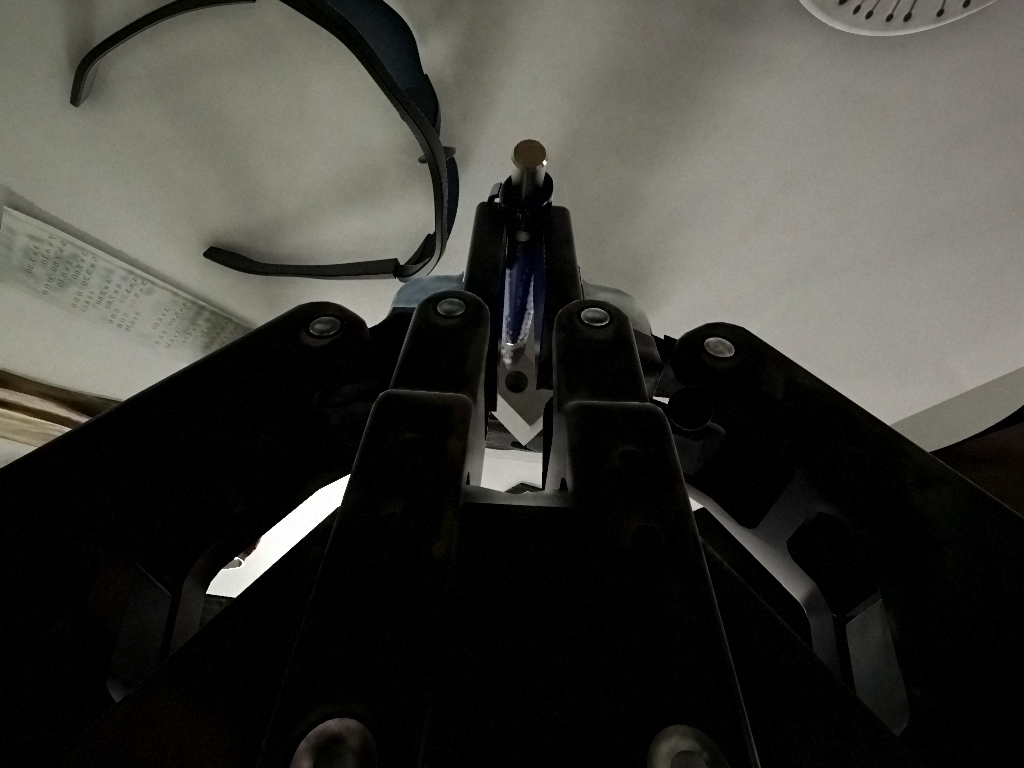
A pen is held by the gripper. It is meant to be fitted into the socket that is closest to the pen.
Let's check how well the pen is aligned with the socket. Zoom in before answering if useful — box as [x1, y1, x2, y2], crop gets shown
[450, 320, 550, 420]
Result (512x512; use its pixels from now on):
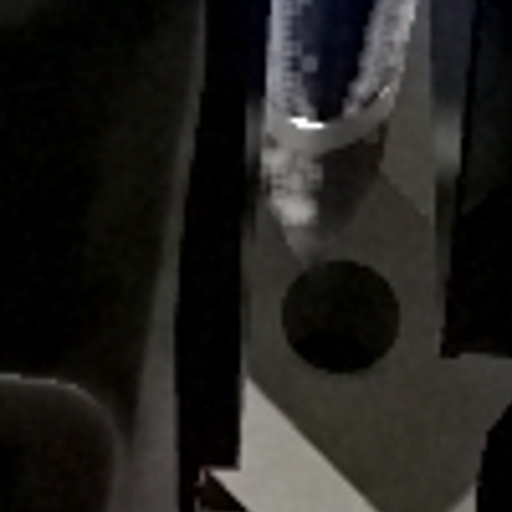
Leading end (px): (308, 255)
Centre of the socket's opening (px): (340, 316)
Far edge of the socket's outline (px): (348, 260)
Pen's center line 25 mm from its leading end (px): (315, 172)
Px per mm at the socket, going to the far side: 9.9
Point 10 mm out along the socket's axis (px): (346, 281)
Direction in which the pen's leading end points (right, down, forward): [-0.03, 0.24, 0.97]
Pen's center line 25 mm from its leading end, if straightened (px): (322, 149)
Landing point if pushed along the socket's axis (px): (301, 312)
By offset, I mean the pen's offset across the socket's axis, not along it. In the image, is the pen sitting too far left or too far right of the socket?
Left
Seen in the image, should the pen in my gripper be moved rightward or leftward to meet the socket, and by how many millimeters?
Rightward, 4 mm
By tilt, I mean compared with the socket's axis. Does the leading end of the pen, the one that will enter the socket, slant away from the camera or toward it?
away
